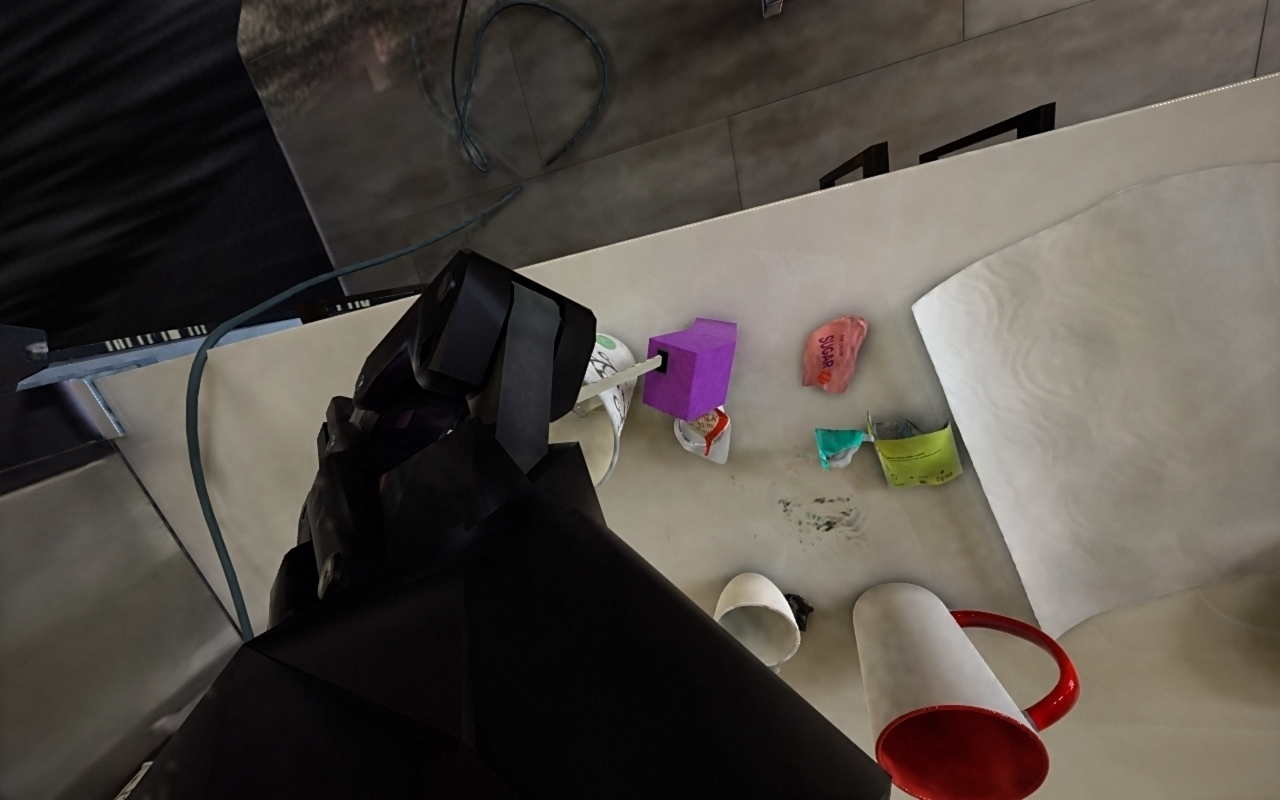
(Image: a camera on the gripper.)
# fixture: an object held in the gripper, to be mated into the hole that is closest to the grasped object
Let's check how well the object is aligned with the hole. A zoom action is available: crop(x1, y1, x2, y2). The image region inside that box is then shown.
crop(600, 310, 700, 410)
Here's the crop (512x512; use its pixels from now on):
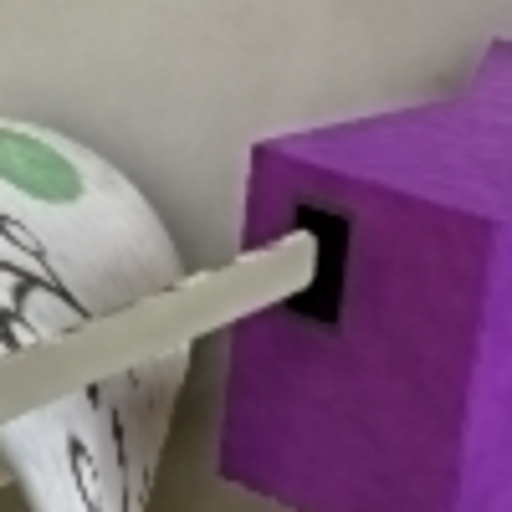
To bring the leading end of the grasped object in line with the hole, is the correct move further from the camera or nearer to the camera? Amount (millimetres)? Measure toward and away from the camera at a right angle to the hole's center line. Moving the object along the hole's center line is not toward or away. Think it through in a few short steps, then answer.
Leading end at x=310, y=256, hole at x=317, y=264
Gap along the axis ≈ 5.9 mm
Pushed straight in, it lands at x=345, y=246
Its miss has a component of 32.3 px nearer to the camera
Scale that way ≈ 7.34 px/mm
Offset = 32.3 / 7.34 = 4.4 mm
=> further, 4.4 mm
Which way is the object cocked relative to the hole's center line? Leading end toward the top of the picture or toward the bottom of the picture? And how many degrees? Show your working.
Leading end at x=310, y=256
30 mm back along its center line: x=128, y=335
If it were straight, that would be at x=112, y=313
The difference has a component of 25.7 px toward the bottom of the picture
At about 10.73 px/mm, that's 25.7 / 10.73 = 2.4 mm
Its rear end leans asin(2.4 / 30) = 5° that way, so its leading end points toward the top of the picture
=> up, 5 degrees
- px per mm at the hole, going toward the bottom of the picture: 9.4
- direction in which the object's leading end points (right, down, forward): [0.60, -0.31, 0.73]
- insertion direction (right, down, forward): [0.65, -0.24, 0.72]
